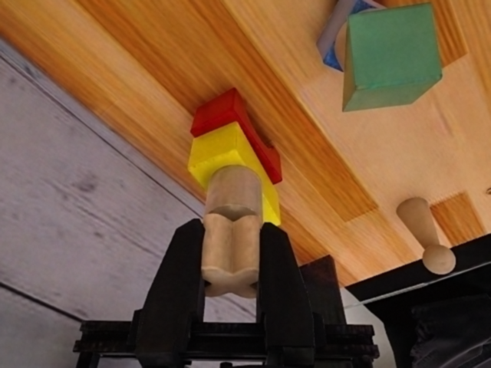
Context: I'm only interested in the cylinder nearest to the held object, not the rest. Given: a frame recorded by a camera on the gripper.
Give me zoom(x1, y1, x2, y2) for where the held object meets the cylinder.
zoom(150, 160, 300, 310)
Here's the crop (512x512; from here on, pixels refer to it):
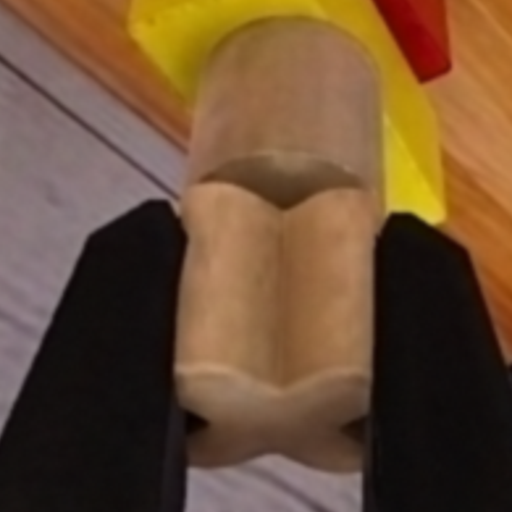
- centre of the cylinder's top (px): [283, 227]
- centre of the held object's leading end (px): [281, 245]
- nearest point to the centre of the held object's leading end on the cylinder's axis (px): [281, 260]
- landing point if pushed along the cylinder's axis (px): [283, 211]
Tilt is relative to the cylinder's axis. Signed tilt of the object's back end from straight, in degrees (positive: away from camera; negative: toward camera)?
+7°
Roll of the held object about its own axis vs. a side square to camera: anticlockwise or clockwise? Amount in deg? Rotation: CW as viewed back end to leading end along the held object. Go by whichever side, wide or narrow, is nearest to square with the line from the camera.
0°
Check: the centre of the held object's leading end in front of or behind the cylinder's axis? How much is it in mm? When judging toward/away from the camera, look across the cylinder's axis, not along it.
3.1 mm in front
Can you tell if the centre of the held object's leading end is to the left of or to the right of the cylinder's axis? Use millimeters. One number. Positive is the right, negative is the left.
-0.1
